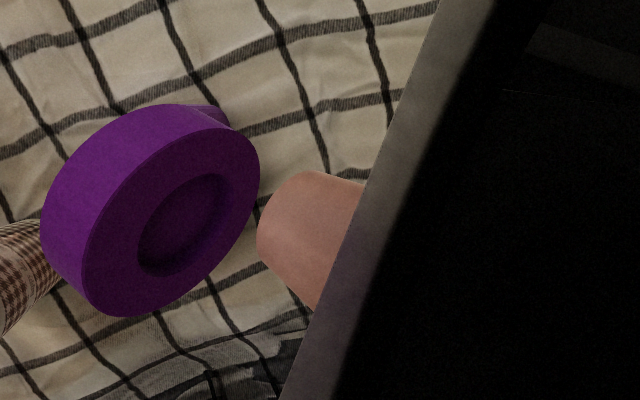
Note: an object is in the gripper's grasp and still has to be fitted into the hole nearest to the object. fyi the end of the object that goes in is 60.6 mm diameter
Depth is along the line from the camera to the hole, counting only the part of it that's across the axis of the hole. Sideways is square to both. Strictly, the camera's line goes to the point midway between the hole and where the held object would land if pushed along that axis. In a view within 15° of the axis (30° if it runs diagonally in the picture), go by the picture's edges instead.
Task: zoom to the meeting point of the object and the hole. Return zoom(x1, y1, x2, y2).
zoom(100, 30, 440, 370)
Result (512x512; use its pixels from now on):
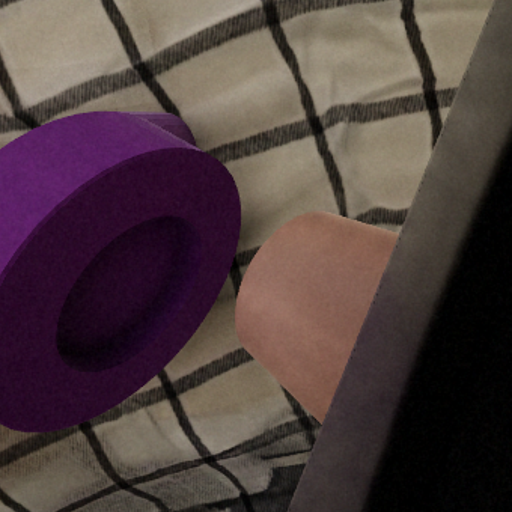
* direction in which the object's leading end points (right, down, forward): [-0.73, -0.37, 0.57]
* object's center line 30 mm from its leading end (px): (357, 321)
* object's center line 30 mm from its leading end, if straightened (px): (364, 327)

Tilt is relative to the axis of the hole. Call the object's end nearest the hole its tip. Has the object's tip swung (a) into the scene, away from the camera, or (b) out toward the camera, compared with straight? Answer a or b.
a

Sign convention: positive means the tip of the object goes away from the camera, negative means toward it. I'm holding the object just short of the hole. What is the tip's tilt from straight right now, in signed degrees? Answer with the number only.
17
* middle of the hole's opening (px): (138, 295)
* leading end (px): (295, 284)
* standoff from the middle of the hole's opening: 41 mm
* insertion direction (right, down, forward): [-0.82, -0.48, 0.31]

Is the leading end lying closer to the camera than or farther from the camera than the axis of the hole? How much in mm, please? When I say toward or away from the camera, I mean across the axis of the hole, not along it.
farther, 16 mm

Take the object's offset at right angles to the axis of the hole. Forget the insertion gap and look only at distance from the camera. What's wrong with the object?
Too far from the camera.
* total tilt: 17°
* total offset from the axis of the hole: 37 mm
